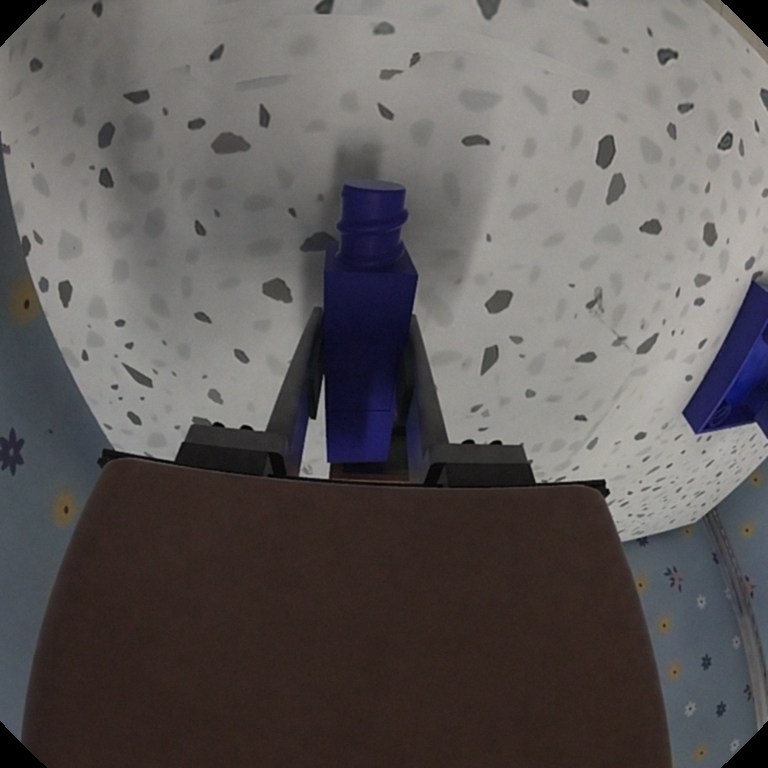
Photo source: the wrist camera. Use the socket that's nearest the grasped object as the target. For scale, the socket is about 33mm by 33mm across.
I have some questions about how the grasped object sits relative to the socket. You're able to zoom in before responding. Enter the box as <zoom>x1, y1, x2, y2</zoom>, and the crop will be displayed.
<zoom>240, 240, 510, 510</zoom>
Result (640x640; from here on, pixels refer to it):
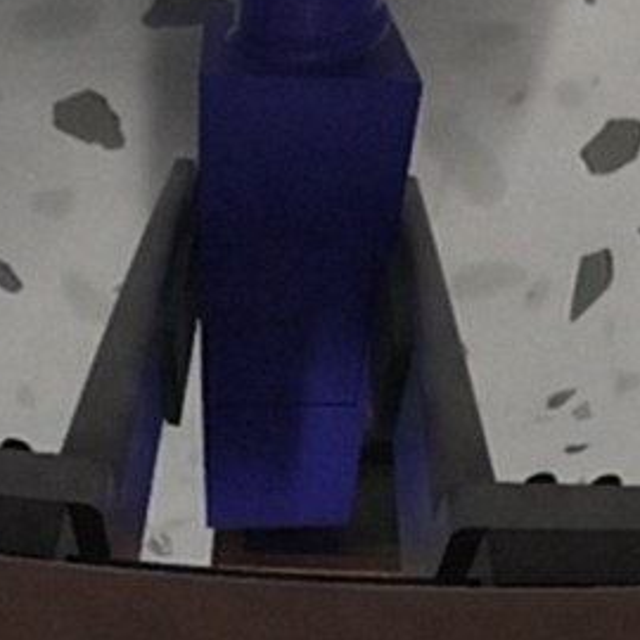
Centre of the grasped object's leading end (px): (273, 472)
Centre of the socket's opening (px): (337, 481)
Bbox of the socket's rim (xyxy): [260, 423, 415, 544]
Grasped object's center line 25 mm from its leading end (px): (278, 394)
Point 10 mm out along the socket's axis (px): (341, 453)
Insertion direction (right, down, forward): [-0.09, 0.74, 0.67]
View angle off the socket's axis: 38°
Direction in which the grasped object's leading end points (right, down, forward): [-0.10, 0.74, 0.67]
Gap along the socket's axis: 0.0019 m
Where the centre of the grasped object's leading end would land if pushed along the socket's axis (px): (273, 477)
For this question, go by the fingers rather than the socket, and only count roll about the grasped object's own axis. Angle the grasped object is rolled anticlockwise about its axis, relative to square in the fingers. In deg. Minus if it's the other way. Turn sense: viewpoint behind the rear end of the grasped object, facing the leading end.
6
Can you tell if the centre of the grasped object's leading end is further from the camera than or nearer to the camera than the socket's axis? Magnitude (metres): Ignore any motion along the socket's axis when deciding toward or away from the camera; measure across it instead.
0.0008 m nearer
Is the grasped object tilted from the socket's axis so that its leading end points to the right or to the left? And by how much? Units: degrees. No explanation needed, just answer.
0°
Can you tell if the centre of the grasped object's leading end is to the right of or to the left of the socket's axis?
Left
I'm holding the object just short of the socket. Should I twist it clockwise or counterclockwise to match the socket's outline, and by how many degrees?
Clockwise, 5 degrees.
